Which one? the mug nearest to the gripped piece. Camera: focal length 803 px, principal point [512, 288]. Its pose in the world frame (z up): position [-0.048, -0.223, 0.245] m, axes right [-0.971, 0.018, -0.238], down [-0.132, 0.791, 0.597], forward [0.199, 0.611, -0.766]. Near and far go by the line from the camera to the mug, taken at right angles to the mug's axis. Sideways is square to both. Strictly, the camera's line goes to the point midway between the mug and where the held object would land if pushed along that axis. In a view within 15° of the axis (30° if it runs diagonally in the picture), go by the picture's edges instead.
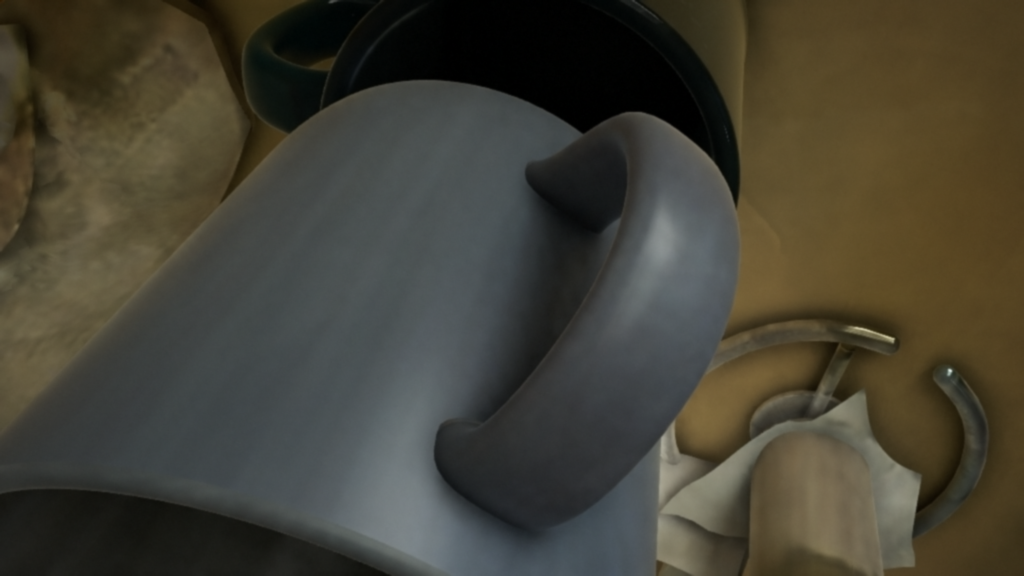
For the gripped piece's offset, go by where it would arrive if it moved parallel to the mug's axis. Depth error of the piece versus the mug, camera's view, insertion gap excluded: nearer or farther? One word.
nearer

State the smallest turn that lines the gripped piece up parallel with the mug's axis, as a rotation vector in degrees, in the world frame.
[5, 0, 0]

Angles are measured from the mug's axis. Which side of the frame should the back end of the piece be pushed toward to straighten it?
Left

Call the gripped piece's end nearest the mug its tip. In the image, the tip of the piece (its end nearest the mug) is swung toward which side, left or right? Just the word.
left

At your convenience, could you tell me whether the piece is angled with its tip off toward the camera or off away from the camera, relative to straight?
Toward

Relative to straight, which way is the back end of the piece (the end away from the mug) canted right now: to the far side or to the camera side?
Far side

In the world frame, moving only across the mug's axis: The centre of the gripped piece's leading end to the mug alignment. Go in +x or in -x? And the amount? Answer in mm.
3.1 mm -x

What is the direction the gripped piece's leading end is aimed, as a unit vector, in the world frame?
[0.01, -0.09, -1.00]
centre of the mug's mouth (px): [517, 187]
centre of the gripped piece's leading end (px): [464, 254]
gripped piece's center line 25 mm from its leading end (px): [426, 346]
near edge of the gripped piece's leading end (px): [537, 101]
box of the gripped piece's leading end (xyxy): [280, 76, 662, 384]
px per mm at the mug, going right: 4.4
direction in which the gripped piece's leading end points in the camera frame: [0.23, -0.67, 0.71]
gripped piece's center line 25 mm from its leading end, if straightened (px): [424, 336]
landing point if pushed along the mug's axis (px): [503, 176]
